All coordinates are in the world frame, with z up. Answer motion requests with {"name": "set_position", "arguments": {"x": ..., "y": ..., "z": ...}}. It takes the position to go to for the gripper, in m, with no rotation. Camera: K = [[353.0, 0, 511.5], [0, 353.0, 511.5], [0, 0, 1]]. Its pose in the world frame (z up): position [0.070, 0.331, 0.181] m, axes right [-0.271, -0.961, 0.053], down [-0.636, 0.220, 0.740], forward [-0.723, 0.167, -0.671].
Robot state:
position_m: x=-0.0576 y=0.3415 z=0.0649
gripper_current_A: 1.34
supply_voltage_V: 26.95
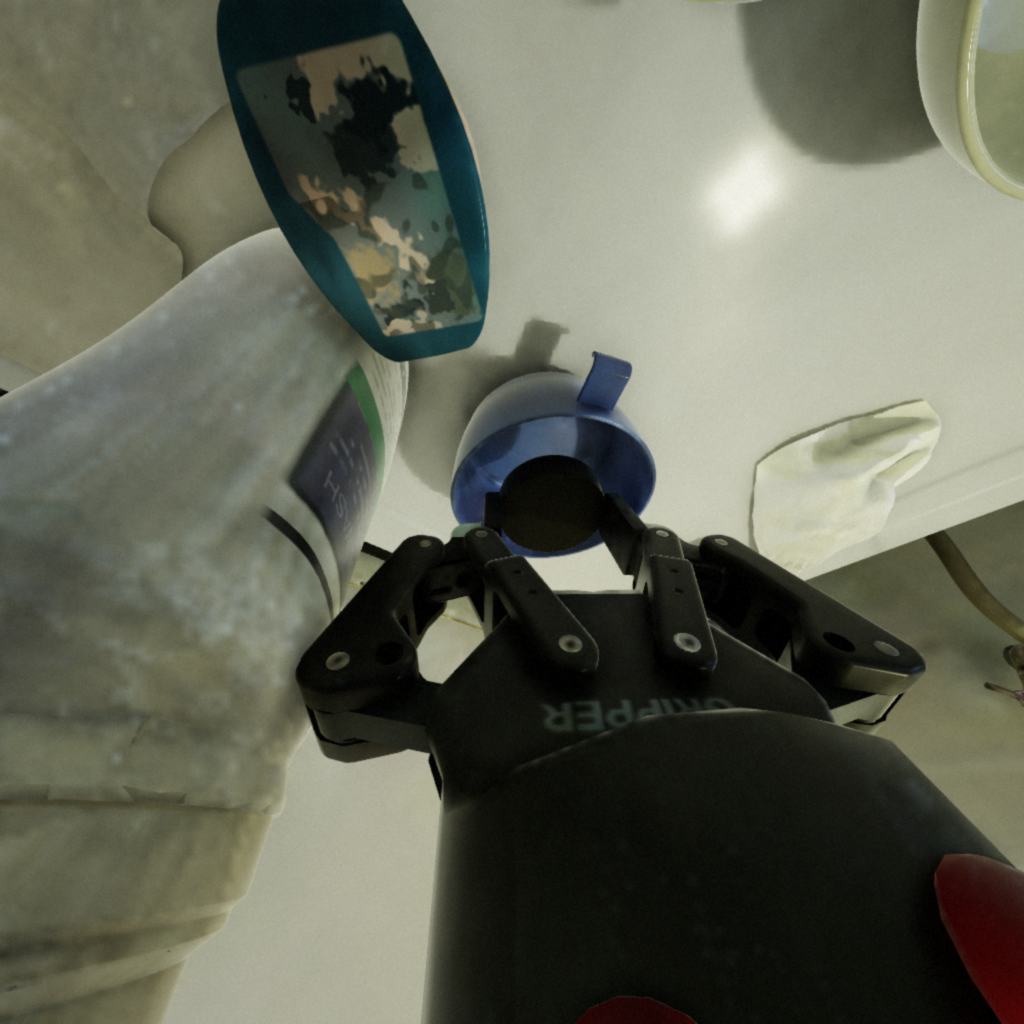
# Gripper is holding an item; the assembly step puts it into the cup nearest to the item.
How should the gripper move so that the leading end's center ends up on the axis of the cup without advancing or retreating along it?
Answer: {"name": "set_position", "arguments": {"x": -0.0686, "y": 0.3411, "z": 0.0649}}
